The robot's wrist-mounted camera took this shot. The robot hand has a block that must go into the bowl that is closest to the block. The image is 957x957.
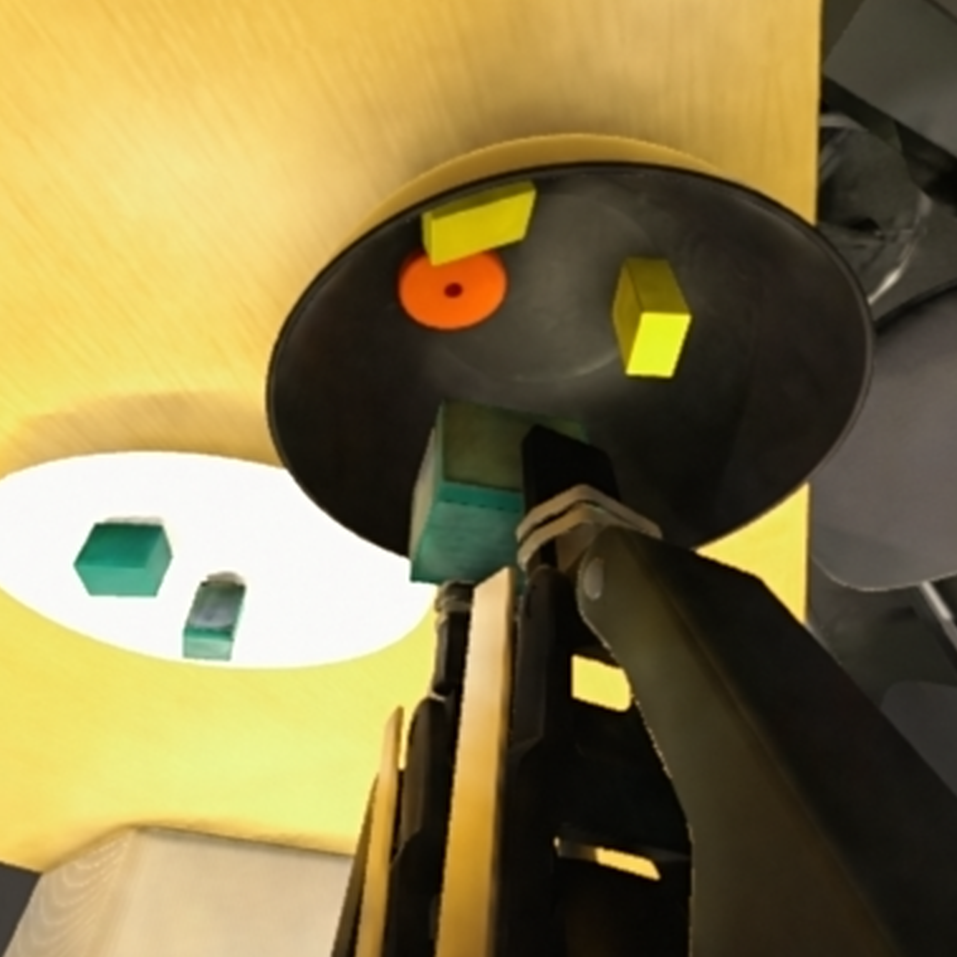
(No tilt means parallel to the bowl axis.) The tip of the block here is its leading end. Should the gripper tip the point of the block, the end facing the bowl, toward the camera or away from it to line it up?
Toward the camera
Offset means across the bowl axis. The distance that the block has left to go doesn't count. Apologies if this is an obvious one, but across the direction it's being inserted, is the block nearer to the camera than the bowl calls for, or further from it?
nearer
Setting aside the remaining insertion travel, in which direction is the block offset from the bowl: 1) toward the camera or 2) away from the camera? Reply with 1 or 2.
1
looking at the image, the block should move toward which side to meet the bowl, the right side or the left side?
the right side
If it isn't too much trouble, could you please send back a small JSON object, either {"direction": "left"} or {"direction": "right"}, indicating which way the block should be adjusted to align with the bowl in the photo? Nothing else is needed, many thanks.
{"direction": "right"}
